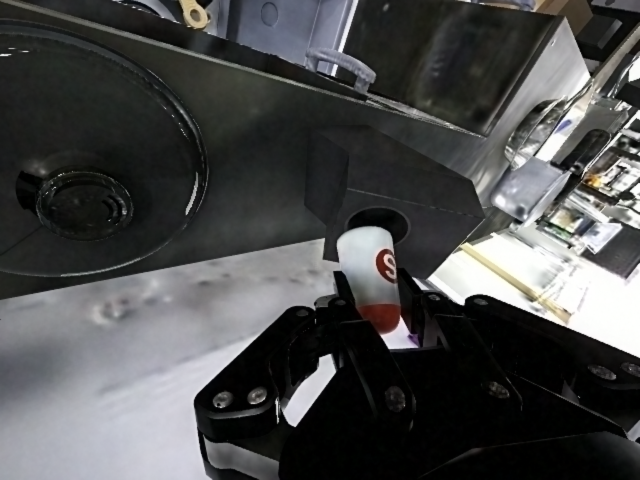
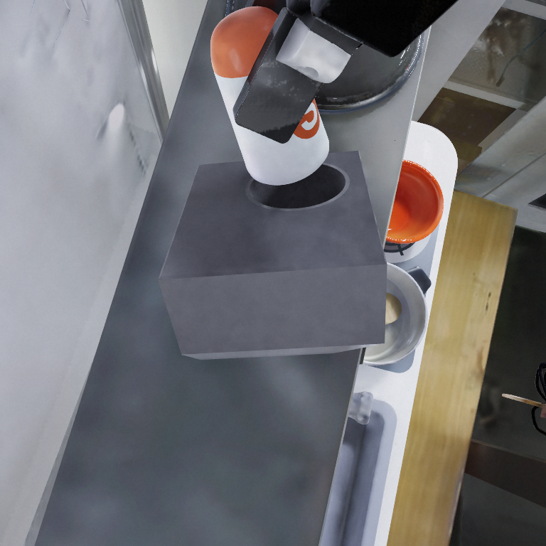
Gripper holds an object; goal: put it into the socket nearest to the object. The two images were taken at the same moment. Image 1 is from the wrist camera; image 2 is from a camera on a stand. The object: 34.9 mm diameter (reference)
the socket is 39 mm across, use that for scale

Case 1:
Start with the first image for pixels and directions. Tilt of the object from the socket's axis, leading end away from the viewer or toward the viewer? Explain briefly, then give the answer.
If it were straight, the object would be seen about 50° from end-on
It's seen about 64° from end-on
Its rear end leans 64 - 50 = 14° away from the viewer, so its leading end points toward the viewer
Final answer: Toward
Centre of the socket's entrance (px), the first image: [376, 229]
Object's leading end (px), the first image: [363, 237]
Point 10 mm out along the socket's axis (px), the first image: [377, 241]
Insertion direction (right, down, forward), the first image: [0.11, -0.77, 0.63]
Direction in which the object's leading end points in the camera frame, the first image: [-0.06, -0.89, 0.45]
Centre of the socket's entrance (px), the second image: [297, 184]
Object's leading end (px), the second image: [289, 160]
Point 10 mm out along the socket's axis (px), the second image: [294, 161]
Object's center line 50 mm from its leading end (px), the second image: [249, 44]
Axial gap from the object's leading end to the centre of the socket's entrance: 6.9 mm
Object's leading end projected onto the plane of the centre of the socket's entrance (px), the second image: [290, 175]
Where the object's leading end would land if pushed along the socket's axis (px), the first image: [363, 229]
